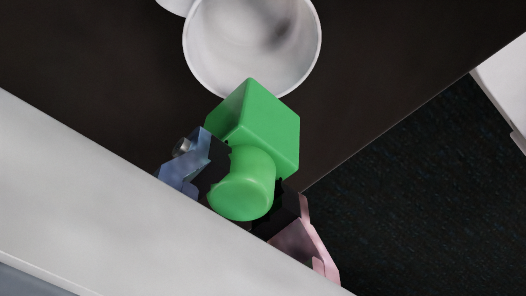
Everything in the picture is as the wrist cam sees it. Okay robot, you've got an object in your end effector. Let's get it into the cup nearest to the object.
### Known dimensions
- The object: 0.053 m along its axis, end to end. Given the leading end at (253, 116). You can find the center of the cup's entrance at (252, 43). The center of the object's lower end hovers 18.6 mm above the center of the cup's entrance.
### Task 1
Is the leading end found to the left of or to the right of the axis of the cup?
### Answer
Left

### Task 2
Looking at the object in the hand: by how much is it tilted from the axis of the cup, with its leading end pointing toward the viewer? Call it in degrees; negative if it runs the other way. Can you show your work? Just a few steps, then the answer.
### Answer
Leading end at (253, 116)
50 mm back along its center line: (240, 195)
If it were straight, that would be at (257, 189)
The difference has a component of 6.1 px away from the viewer
At about 2.01 px/mm, that's 6.1 / 2.01 = 3.0 mm
Its back end leans asin(3.0 / 50) = 3° that way, so its leading end points toward the viewer
Final answer: +3

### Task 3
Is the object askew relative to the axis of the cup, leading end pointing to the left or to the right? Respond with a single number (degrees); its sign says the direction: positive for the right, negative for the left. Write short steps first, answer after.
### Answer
Leading end at (253, 116)
50 mm back along its center line: (240, 195)
If it were straight, that would be at (257, 189)
The difference has a component of 17.6 px to the left
At about 2.7 px/mm, that's 17.6 / 2.7 = 6.5 mm
Its back end leans asin(6.5 / 50) = 7° that way, so its leading end points to the right
Final answer: +7

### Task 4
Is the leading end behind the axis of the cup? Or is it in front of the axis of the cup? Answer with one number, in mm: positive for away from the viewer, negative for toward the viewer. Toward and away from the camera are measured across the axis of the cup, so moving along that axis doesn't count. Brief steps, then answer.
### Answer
Leading end at (253, 116), cup at (252, 43)
Gap along the axis ≈ 18.6 mm
Pushed straight in, it lands at (252, 96)
Its miss has a component of 52.9 px away from the viewer
Scale that way ≈ 1.92 px/mm
Offset = 52.9 / 1.92 = 27.6 mm
Final answer: +27.6

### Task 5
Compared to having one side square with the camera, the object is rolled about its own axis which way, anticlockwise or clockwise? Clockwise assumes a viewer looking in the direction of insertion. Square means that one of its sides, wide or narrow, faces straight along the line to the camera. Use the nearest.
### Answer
Clockwise

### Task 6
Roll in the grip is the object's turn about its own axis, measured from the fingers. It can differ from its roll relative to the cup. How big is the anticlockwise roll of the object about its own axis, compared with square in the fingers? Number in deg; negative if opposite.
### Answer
-1
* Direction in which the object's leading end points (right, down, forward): [0.08, -0.64, 0.76]
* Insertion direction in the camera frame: [-0.05, -0.59, 0.80]
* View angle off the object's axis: 37°
